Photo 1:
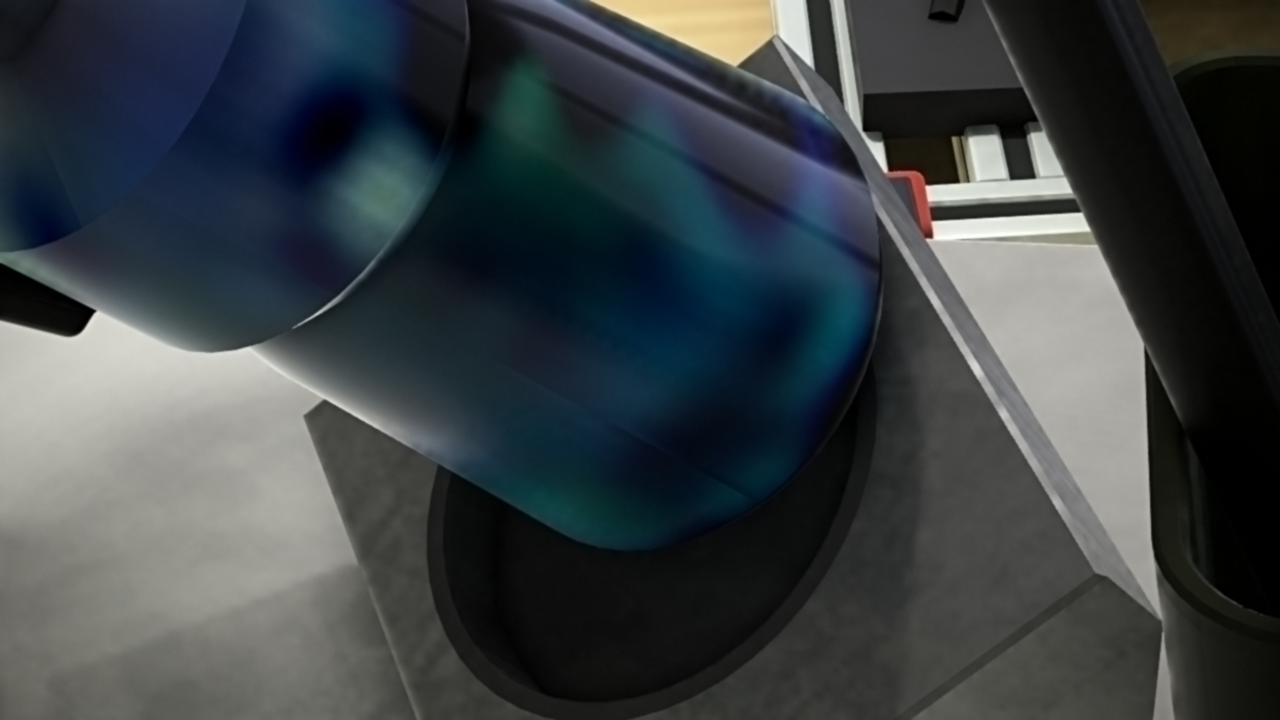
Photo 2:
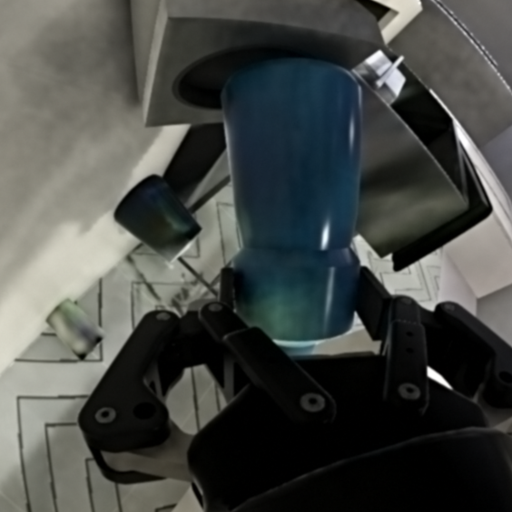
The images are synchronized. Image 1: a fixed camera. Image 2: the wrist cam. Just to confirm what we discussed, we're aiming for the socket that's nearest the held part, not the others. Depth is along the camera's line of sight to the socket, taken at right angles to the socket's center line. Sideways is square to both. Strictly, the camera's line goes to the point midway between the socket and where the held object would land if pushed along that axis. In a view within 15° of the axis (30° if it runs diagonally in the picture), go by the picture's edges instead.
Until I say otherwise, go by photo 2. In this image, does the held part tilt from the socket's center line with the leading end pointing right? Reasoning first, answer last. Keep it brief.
Leading end at (291, 86)
50 mm back along its center line: (295, 179)
If it were straight, that would be at (308, 178)
The difference has a component of 13.4 px left
At about 2.0 px/mm, that's 13.4 / 2.0 = 6.7 mm
Its tail end leans asin(6.7 / 50) = 8° that way, so its leading end points right
Answer: yes

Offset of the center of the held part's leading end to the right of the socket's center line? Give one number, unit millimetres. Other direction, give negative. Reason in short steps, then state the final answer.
Leading end at (291, 86), socket at (247, 83)
Gap along the axis ≈ 6.5 mm
Pushed straight in, it lands at (288, 76)
Its miss has a component of 41.9 px right
Scale that way ≈ 1.9 px/mm
Offset = 41.9 / 1.9 = 22.1 mm
Answer: 22.1

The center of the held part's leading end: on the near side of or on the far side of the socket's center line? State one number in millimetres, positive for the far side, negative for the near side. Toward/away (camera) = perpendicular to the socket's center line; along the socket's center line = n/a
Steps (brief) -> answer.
Photo 2: leading end at (291, 86), socket at (247, 83)
Photo 1: leading end at (692, 321), socket at (641, 467)
Let g be the gap along the axis, d the offset away from photo 2's camera, and s the offset to the right in photo 2
s ≈ 22.1 mm
In photo 2 it looks 5.1 mm out along the axis: 0.9 g + 0.43 d - 0.03 s = 5.1
In photo 1 it looks 6.3 mm out along the axis: 0.67 g - 0.74 d + 0.08 s = 6.3
Solving: g = 6.5 mm, d = -0.2 mm
Answer: -0.2

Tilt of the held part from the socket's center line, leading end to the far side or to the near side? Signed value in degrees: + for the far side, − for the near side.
-1
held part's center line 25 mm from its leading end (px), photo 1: (588, 268)
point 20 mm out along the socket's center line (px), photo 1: (565, 414)
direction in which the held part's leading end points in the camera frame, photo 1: [0.60, 0.29, 0.75]
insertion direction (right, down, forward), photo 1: [0.55, 0.41, 0.73]
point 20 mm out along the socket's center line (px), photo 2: (253, 116)
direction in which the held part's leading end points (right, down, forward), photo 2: [-0.02, -0.99, -0.11]
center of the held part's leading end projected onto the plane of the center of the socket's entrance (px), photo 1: (715, 340)
